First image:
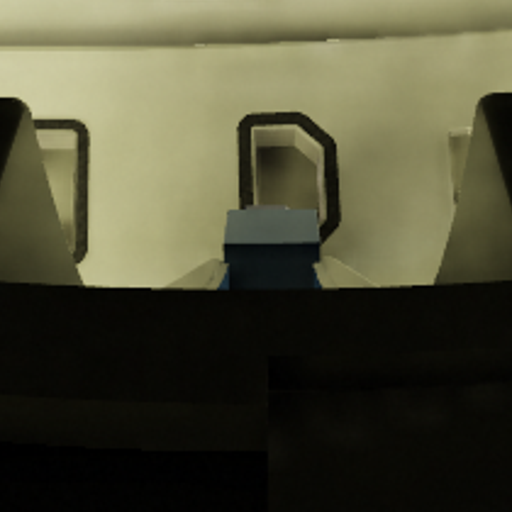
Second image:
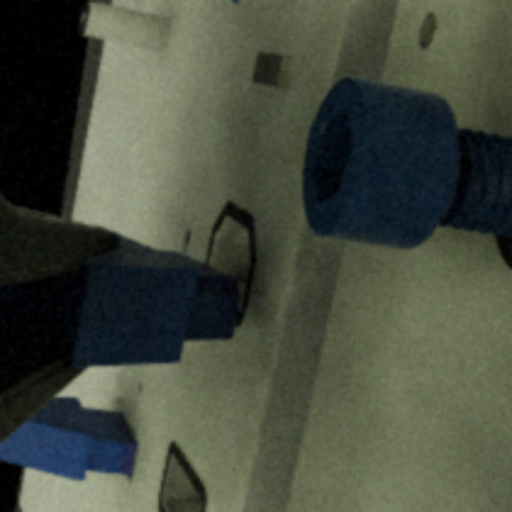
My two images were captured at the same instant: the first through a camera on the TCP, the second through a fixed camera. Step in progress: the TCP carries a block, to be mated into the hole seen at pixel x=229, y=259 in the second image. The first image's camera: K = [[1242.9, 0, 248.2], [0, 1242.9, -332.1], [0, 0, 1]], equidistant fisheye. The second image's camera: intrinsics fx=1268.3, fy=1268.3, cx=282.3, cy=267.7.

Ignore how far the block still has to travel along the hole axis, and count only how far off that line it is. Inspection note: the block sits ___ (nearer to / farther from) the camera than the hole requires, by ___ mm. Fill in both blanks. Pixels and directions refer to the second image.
Nearer to, 12 mm

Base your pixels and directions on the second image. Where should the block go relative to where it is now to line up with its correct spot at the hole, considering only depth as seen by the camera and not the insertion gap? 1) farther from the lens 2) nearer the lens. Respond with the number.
1

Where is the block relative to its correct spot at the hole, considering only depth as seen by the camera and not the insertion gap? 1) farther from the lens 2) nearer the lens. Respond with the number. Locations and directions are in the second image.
2

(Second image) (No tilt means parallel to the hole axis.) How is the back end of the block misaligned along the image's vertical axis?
Tilted down

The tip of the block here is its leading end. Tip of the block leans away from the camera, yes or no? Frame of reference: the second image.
Yes

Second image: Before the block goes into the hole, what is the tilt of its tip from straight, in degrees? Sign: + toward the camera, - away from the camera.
-26°

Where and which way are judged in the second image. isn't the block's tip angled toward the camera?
no

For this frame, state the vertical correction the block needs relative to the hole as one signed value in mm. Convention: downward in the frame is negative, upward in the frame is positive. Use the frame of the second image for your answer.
+5 mm
